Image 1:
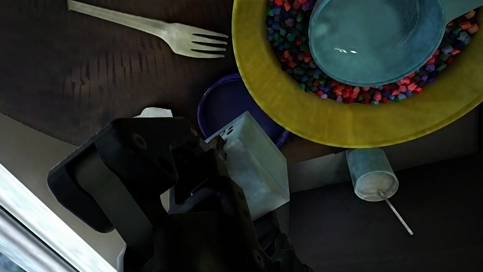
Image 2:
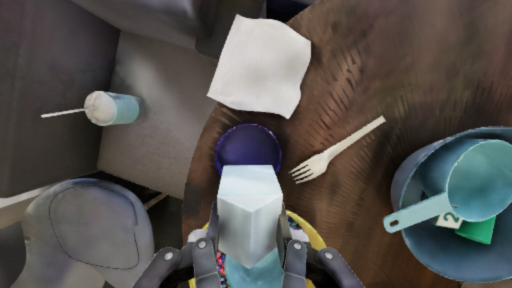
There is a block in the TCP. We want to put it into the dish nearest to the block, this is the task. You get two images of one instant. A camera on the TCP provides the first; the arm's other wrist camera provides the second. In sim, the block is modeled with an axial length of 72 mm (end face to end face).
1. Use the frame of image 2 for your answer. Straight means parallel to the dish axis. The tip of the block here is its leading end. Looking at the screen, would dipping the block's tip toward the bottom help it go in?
Yes
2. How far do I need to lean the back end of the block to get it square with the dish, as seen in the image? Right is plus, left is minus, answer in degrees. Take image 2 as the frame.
-9.1°
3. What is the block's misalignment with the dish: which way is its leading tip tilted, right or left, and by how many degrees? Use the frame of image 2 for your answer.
Left, 9.1 degrees
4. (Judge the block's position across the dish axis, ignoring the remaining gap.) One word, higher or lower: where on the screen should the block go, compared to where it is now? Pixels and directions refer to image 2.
higher
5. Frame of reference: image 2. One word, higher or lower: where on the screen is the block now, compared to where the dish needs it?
lower
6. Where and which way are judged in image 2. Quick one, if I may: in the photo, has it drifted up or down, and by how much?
Down, 16.8 mm
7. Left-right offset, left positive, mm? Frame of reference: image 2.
-6.7 mm
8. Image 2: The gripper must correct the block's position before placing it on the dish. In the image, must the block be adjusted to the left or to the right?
To the left
